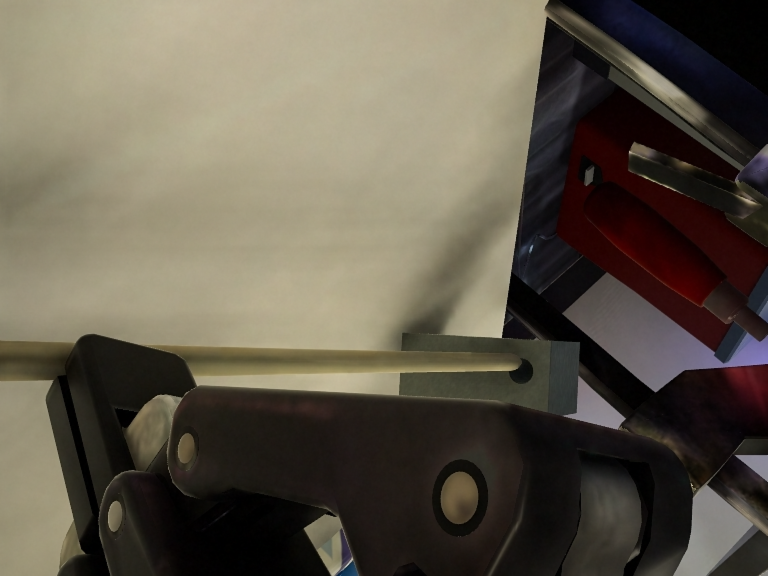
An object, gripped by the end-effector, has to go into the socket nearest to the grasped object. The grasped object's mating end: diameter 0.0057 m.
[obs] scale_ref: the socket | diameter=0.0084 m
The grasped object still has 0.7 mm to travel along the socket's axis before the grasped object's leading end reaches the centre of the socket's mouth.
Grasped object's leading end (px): [519, 362]
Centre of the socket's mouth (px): [520, 371]
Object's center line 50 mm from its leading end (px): [437, 361]
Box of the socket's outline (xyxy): [508, 358, 533, 384]
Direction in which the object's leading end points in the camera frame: [0.59, 0.07, 0.80]
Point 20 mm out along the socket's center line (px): [499, 371]
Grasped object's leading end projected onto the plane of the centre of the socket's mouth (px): [520, 362]
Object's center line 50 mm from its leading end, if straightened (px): [458, 362]
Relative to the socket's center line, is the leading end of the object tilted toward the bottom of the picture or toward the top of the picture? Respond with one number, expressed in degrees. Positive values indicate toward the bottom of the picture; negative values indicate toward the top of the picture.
1
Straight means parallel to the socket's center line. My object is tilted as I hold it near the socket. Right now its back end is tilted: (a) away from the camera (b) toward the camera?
a
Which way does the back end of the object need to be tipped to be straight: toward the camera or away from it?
The back end needs to be tipped toward the camera.
